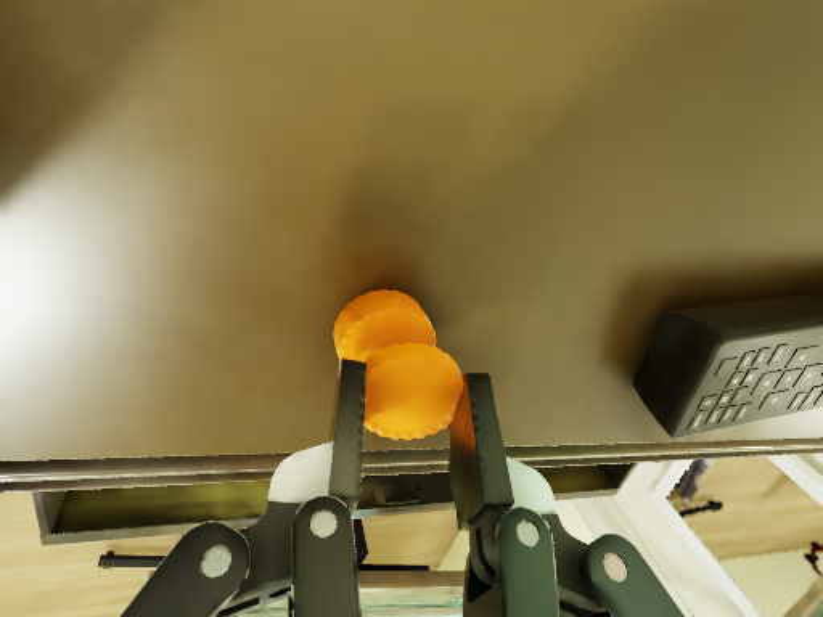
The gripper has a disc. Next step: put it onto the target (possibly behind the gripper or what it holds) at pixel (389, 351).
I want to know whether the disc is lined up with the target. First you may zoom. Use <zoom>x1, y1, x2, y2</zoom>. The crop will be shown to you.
<zoom>330, 270, 520, 460</zoom>
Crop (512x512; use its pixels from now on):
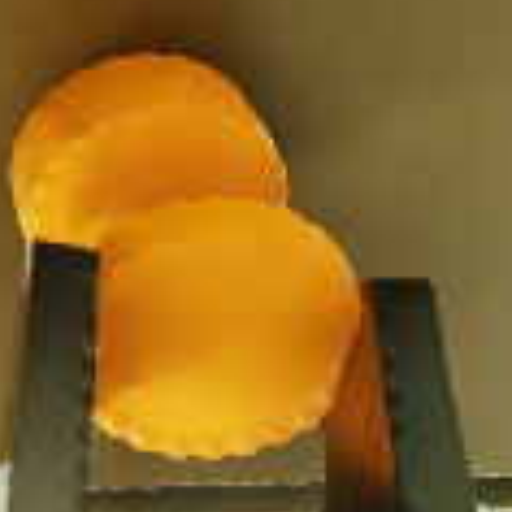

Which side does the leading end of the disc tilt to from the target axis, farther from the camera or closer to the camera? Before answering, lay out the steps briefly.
If it were straight, the disc would be seen about 45° from end-on
It's seen about 42° from end-on
Its back end leans 45 - 42 = 3° closer to the camera, so its leading end points farther from the camera
Answer: farther

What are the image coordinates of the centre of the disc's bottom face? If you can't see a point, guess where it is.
[210, 311]

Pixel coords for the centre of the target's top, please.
[160, 218]

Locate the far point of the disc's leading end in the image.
[245, 410]

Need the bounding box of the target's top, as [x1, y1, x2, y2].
[25, 104, 287, 320]

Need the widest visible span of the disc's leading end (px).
293

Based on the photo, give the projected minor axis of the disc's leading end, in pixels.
219

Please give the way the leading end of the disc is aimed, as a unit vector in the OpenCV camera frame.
[-0.09, -0.54, 0.84]

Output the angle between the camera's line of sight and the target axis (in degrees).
40

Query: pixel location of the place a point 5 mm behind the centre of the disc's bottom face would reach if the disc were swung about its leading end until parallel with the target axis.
[222, 343]
